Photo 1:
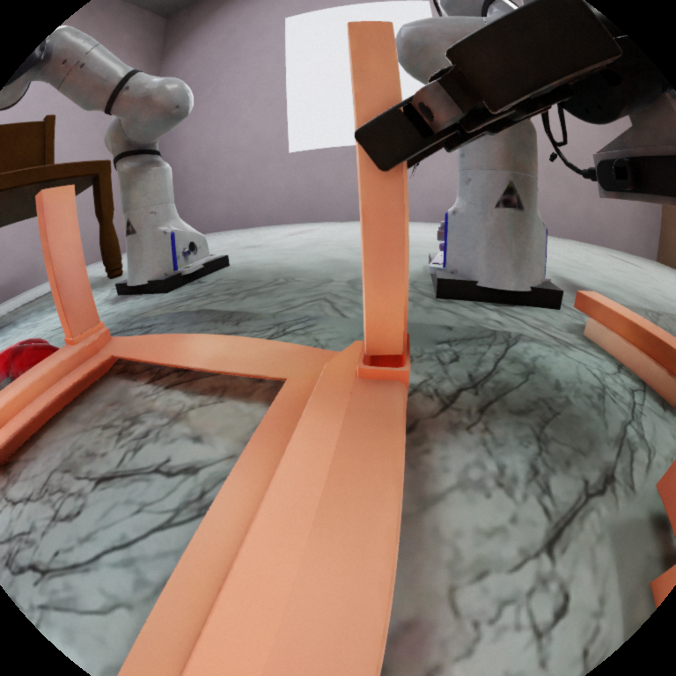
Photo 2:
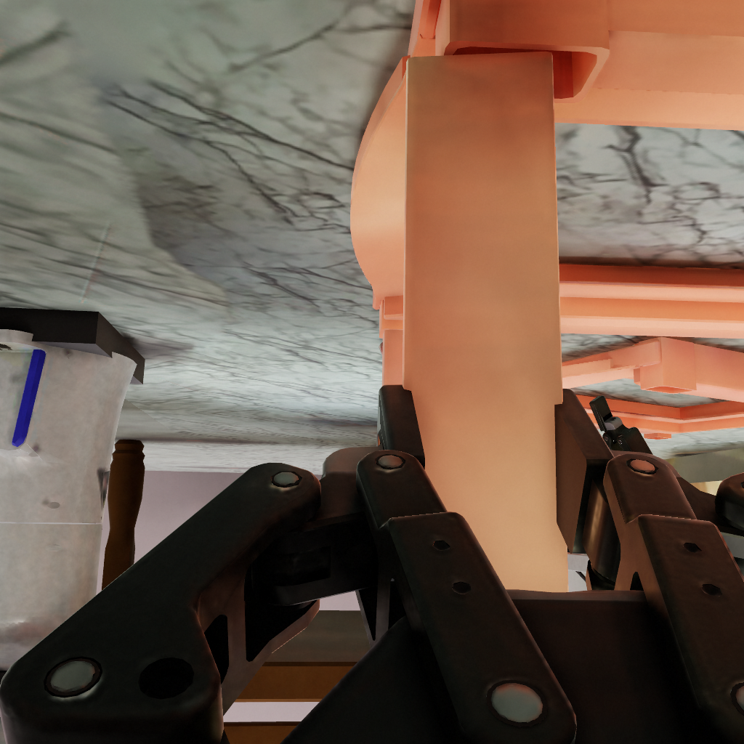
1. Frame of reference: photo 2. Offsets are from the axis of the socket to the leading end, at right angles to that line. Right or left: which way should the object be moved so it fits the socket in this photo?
right
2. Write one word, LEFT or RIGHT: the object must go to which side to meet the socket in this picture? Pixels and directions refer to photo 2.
RIGHT
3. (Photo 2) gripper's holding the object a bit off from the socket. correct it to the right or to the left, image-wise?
to the right
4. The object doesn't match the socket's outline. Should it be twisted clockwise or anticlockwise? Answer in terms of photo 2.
clockwise
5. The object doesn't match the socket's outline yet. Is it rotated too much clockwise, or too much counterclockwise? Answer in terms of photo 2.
It's rotated too much counterclockwise.
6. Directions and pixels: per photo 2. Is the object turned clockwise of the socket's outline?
No.
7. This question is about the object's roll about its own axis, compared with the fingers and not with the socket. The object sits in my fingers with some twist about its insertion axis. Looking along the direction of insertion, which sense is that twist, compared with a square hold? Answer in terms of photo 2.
Counterclockwise
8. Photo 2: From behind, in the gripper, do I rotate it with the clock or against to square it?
with
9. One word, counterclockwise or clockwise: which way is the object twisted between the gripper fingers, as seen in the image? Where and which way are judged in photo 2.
counterclockwise
